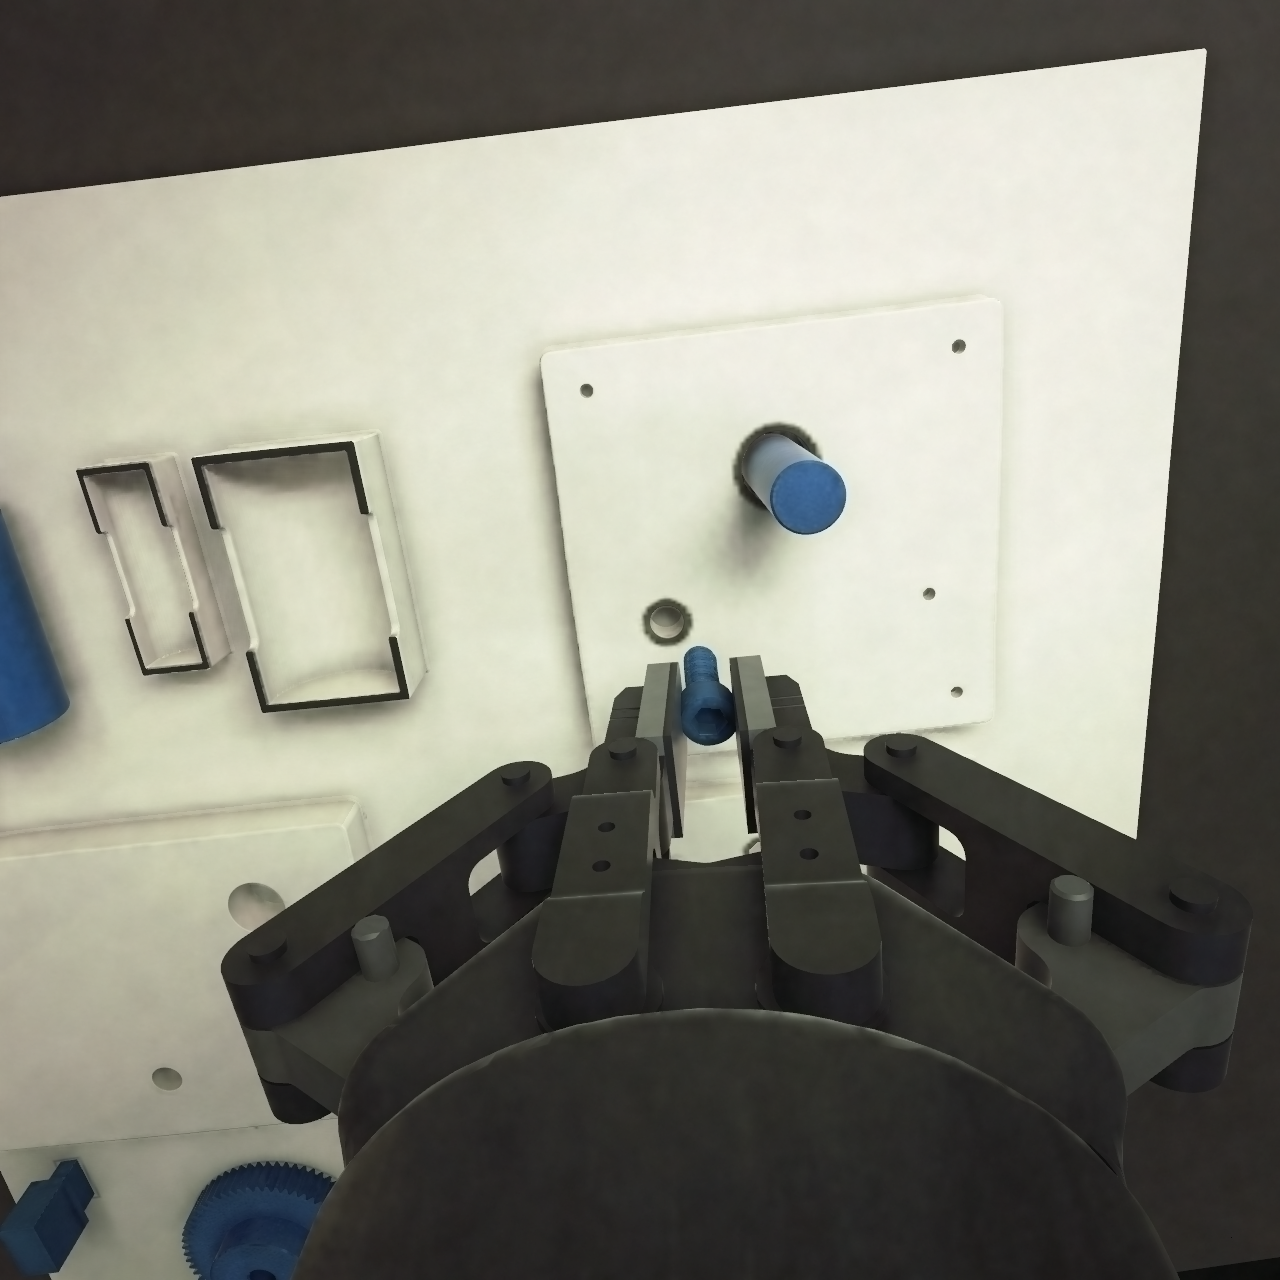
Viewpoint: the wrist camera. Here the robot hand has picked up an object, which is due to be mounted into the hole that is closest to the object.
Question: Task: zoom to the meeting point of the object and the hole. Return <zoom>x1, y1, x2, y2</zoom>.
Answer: <zoom>610, 580, 790, 760</zoom>
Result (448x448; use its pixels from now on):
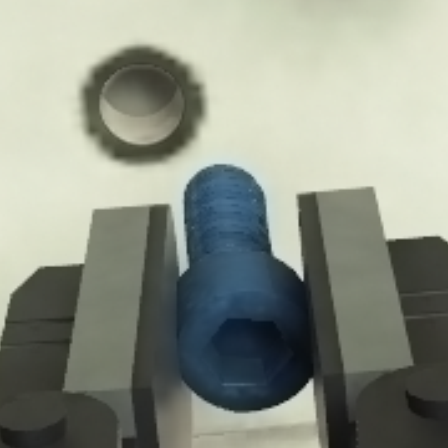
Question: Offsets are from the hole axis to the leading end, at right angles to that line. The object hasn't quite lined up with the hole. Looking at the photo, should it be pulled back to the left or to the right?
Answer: It should be pulled back to the left.
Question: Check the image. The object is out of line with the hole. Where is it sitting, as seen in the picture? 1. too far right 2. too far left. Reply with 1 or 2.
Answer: 1
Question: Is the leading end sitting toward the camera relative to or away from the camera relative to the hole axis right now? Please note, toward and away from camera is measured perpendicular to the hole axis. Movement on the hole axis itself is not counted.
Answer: Away
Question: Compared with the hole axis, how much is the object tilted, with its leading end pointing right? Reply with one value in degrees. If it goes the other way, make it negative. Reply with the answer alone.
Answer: 1
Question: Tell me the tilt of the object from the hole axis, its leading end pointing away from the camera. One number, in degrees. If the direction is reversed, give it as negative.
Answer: -7
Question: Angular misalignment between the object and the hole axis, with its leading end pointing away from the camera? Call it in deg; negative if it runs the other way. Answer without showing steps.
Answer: -7
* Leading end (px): (223, 199)
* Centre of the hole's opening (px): (141, 106)
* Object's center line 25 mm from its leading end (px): (244, 336)
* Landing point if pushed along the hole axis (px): (206, 121)
